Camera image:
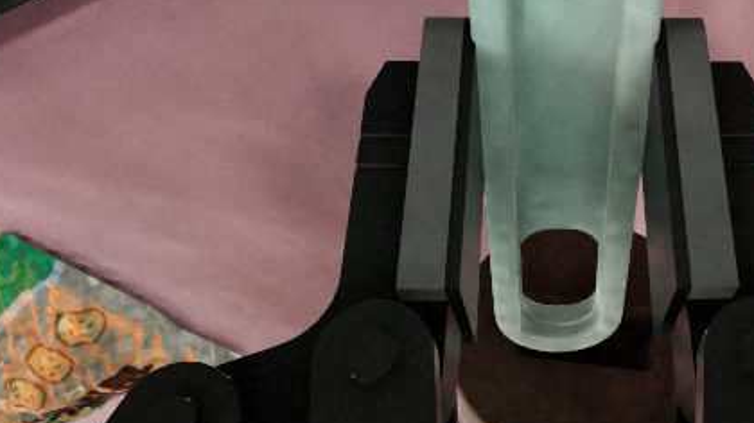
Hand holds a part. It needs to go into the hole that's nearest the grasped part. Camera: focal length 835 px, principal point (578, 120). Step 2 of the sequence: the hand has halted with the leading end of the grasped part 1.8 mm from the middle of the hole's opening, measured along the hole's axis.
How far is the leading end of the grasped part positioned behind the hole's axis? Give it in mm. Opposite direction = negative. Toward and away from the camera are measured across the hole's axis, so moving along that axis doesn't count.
-2
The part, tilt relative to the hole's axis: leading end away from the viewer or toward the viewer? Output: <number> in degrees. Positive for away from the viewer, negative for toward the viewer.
-10.7
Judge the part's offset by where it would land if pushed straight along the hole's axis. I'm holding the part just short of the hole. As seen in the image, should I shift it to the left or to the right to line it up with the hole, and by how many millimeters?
To the right, 4 mm
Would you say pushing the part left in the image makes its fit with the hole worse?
Yes
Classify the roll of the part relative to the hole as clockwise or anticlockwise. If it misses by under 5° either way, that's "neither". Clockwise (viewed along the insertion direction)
Anticlockwise
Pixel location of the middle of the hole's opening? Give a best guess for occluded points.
(581, 330)
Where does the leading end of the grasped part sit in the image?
(557, 336)
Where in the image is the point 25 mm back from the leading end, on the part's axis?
(560, 239)
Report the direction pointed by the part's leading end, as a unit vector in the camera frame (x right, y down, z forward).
[-0.03, 0.77, 0.63]
